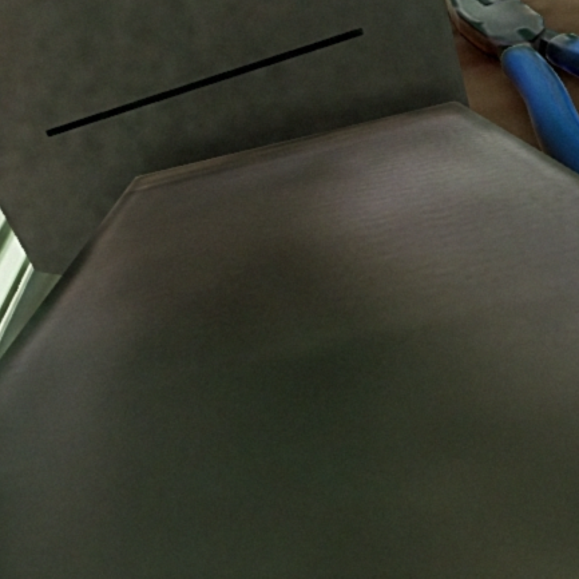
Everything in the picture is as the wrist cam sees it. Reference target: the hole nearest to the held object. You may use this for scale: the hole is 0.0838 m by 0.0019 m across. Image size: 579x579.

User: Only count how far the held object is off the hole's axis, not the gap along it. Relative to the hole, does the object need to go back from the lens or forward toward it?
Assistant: Forward toward the lens, 11 mm.
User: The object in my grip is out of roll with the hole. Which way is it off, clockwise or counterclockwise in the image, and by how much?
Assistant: Clockwise, by 5°.
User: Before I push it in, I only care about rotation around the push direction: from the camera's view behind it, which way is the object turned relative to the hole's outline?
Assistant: Clockwise
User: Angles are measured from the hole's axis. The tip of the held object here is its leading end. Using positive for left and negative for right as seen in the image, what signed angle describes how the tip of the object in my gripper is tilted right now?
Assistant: -2°
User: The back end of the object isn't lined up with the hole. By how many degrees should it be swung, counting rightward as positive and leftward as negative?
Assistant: +2°
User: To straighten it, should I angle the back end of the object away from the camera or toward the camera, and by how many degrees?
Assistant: Away from the camera, 8 degrees
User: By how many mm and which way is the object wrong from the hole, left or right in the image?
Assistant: 25 mm right
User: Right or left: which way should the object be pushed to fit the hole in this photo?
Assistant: It should be pushed to the left.
